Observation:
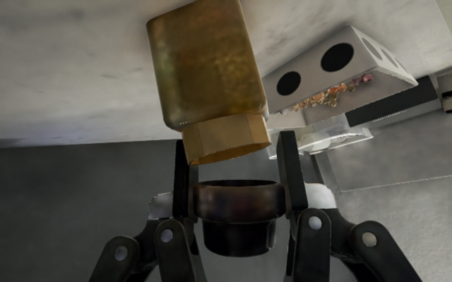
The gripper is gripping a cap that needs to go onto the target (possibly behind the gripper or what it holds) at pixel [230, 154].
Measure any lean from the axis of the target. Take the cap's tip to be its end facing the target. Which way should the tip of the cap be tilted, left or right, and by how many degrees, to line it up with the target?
Left, 13 degrees

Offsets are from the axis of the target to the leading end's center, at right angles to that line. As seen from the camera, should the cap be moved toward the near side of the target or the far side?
near

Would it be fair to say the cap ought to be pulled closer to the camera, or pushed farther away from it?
pulled

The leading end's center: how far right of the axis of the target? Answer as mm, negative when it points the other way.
0.4

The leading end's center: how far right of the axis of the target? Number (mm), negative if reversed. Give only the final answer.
0.4

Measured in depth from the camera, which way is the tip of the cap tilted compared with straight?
Toward the camera

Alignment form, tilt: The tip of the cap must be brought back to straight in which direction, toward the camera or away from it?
The tip must be brought back 5° away from the camera.
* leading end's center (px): (237, 182)
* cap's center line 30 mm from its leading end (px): (238, 243)
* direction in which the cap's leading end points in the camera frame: [-0.01, -1.00, 0.08]
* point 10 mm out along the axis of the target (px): (235, 176)
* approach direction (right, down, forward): [-0.24, -0.95, 0.18]
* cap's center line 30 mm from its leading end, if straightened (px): (253, 243)
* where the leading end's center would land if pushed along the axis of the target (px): (231, 157)
